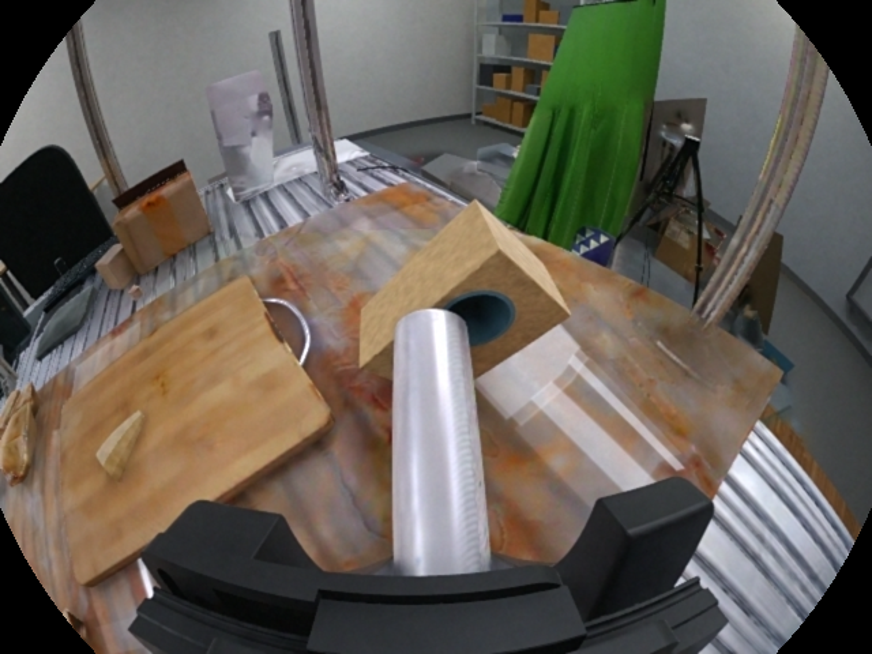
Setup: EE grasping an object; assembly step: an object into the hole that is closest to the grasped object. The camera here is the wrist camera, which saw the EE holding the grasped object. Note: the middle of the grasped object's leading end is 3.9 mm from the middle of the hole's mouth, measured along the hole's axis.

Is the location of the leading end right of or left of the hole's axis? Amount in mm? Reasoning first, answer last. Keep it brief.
Leading end at (430, 330), hole at (476, 321)
Gap along the axis ≈ 3.9 mm
Pushed straight in, it lands at (430, 325)
Its miss has a component of 46.2 px left
Scale that way ≈ 1.72 px/mm
Offset = 46.2 / 1.72 = 26.9 mm
Answer: left, 26.9 mm

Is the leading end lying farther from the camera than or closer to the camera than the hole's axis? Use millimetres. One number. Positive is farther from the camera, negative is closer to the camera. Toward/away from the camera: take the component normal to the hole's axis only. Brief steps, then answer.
Leading end at (430, 330), hole at (476, 321)
Gap along the axis ≈ 3.9 mm
Pushed straight in, it lands at (430, 325)
Its miss has a component of 5.8 px closer to the camera
Scale that way ≈ 1.13 px/mm
Offset = 5.8 / 1.13 = 5.1 mm
Answer: -5.1

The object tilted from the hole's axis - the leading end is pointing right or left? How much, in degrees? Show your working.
Leading end at (430, 330)
50 mm back along its center line: (434, 413)
If it were straight, that would be at (443, 408)
The difference has a component of 10.1 px left
At about 2.05 px/mm, that's 10.1 / 2.05 = 4.9 mm
Its back end leans asin(4.9 / 50) = 6° that way, so its leading end points right
Answer: right, 6°

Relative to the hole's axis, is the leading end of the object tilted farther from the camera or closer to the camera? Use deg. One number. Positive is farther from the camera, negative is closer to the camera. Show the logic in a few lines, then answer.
Leading end at (430, 330)
50 mm back along its center line: (434, 413)
If it were straight, that would be at (443, 408)
The difference has a component of 4.0 px farther from the camera
At about 0.93 px/mm, that's 4.0 / 0.93 = 4.3 mm
Its back end leans asin(4.3 / 50) = 5° that way, so its leading end points closer to the camera
Answer: -5

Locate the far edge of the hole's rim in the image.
(479, 342)

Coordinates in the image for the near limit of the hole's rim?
(472, 295)

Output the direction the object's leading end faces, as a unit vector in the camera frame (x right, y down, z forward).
[-0.05, -0.81, 0.58]

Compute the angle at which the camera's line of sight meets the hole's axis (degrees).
50°

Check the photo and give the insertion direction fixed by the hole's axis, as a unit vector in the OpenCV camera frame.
[-0.13, -0.74, 0.66]
